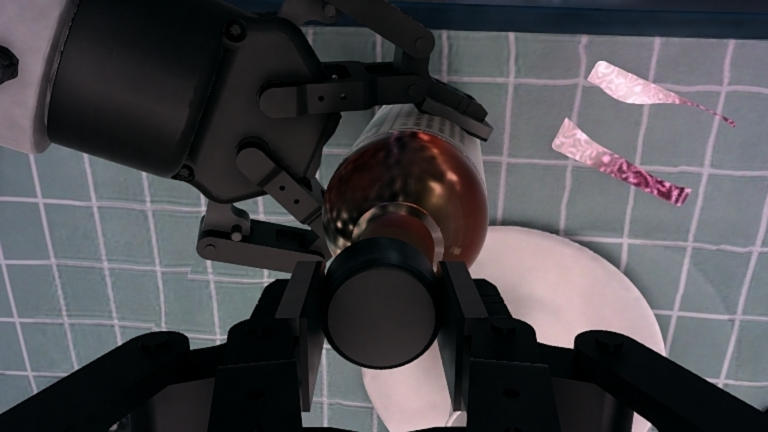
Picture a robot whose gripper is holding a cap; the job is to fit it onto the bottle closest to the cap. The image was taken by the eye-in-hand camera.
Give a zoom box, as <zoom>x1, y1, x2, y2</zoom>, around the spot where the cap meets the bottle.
<zoom>270, 150, 490, 370</zoom>
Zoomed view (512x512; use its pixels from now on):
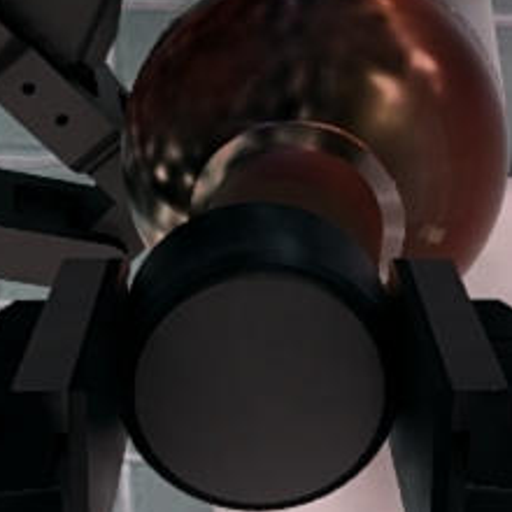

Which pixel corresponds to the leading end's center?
(256, 325)

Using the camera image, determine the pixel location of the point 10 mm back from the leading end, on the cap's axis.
(258, 365)

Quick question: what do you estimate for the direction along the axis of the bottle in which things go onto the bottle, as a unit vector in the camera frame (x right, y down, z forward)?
[0.12, -0.33, 0.93]

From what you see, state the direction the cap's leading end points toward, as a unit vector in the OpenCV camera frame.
[-0.02, -0.31, 0.95]

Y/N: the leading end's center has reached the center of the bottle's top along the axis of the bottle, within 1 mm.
no

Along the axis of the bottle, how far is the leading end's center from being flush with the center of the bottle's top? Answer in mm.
25.0 mm

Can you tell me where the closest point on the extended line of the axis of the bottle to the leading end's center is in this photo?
(262, 356)

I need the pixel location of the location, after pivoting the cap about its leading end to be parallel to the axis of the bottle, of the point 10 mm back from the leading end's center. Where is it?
(245, 366)

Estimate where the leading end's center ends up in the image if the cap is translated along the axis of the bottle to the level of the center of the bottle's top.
(280, 240)

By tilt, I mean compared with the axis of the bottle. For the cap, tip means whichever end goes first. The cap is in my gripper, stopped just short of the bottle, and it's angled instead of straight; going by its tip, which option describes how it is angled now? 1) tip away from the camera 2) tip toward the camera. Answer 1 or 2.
1

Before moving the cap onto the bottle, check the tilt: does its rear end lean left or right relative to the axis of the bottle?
right

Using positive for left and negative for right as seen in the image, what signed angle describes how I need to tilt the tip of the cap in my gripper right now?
-7.5°

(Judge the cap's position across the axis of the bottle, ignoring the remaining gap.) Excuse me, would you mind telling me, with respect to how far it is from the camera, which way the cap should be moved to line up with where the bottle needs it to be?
Farther from the camera
